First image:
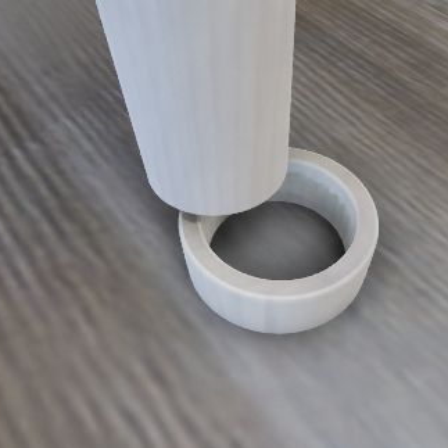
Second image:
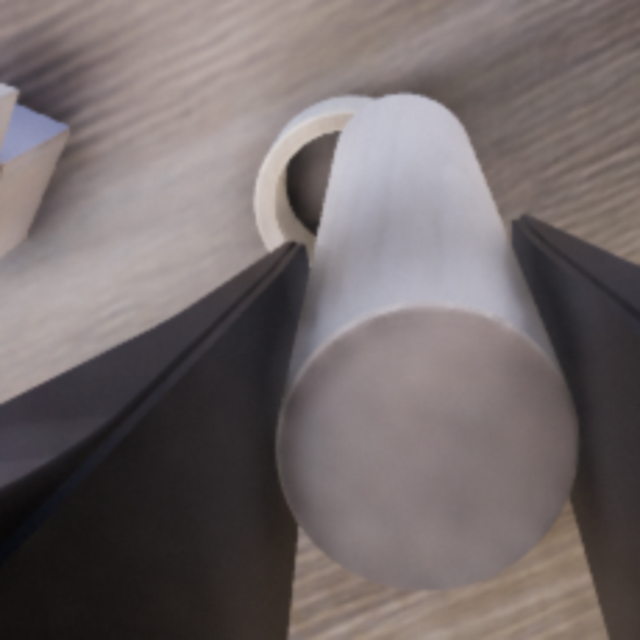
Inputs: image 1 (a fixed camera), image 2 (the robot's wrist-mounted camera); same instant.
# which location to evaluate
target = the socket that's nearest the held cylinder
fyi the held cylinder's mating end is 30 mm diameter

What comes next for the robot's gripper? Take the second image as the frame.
Shift the held cylinder 11.2 mm left and 12.1 mm farther from the camera. Then guide it straight in.
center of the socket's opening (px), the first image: (278, 212)
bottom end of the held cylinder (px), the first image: (218, 163)
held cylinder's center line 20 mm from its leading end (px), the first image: (208, 79)
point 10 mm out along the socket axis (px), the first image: (280, 178)
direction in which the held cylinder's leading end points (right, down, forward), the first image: [-0.02, 0.60, 0.80]
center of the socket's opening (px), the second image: (347, 203)
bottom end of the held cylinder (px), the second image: (403, 161)
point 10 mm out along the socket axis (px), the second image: (343, 220)
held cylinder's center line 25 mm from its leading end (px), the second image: (406, 204)
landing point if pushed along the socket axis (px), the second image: (403, 156)
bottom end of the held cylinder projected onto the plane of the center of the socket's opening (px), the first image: (219, 177)
